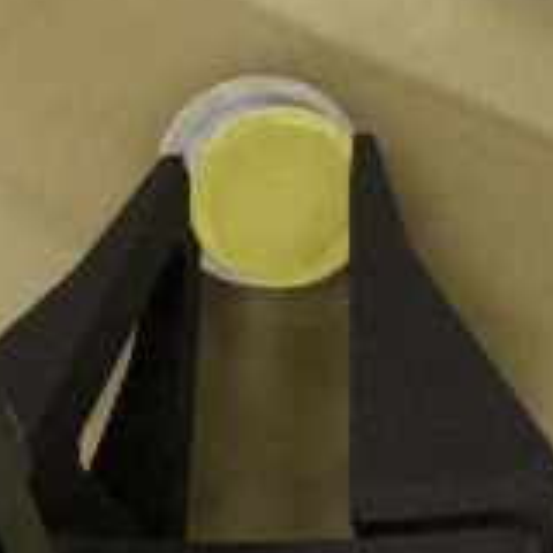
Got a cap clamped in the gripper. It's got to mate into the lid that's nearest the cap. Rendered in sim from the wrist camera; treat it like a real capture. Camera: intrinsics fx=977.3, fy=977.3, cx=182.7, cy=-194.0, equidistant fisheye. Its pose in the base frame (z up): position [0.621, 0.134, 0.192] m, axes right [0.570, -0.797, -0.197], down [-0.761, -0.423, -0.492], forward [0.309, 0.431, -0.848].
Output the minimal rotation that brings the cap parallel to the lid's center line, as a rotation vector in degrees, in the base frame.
[7, -1, 0]
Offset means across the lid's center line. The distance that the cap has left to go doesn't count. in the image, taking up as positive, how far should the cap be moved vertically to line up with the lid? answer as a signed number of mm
+6.5 mm
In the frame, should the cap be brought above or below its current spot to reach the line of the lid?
Above
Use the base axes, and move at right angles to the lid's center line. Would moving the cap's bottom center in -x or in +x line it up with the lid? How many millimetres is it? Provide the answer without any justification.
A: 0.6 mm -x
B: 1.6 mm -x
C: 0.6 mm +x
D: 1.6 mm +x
D
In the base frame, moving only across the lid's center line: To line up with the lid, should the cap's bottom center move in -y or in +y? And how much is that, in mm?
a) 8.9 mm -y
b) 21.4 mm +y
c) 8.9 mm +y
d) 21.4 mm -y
c
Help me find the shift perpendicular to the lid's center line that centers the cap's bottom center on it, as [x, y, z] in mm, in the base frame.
[1.6, 8.9, 0.0]
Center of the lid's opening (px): [258, 178]
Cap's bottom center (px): [288, 204]
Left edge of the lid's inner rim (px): [158, 181]
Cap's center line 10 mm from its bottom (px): [276, 193]
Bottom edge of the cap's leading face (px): [288, 288]
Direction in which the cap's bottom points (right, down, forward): [0.29, 0.55, 0.78]
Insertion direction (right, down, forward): [0.20, 0.49, 0.85]
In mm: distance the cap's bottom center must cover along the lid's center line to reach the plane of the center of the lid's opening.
Hard to tell from nearly end-on: about 0 to 16 mm. A side view would settle it.
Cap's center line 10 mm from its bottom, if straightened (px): [282, 198]
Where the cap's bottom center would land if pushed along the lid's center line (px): [293, 210]
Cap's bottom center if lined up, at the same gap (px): [251, 170]
